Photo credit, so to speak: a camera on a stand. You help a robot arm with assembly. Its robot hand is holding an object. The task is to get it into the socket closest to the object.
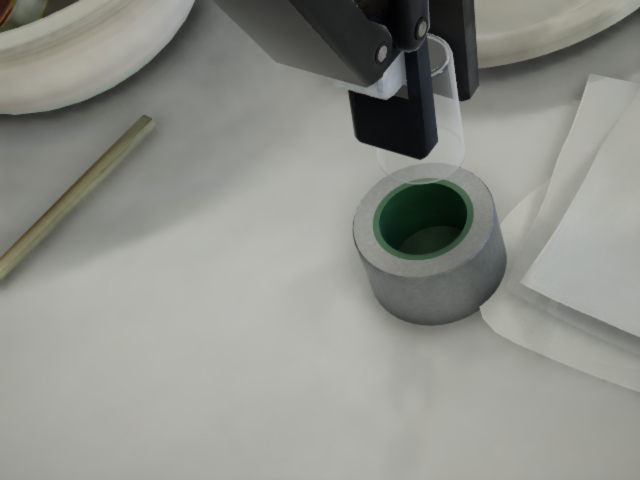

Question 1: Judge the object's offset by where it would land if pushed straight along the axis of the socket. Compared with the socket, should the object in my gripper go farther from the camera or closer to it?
It should go closer to the camera.
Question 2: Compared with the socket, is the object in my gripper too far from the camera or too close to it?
It's too far from the camera.
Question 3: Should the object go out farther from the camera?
No
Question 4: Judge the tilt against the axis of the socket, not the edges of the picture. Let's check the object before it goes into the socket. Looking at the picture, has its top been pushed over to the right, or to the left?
Right
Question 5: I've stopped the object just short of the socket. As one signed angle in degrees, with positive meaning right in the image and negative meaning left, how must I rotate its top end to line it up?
-8°
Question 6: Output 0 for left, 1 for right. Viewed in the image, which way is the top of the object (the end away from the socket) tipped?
1
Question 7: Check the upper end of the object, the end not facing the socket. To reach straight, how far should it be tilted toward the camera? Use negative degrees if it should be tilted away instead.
7°
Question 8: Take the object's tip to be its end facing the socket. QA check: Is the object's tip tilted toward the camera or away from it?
The tip is tilted 7° toward the camera.
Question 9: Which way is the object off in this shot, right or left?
It's off to the right.
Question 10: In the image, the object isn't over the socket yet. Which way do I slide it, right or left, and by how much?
Left, 5 mm
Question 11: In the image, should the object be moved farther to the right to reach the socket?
No
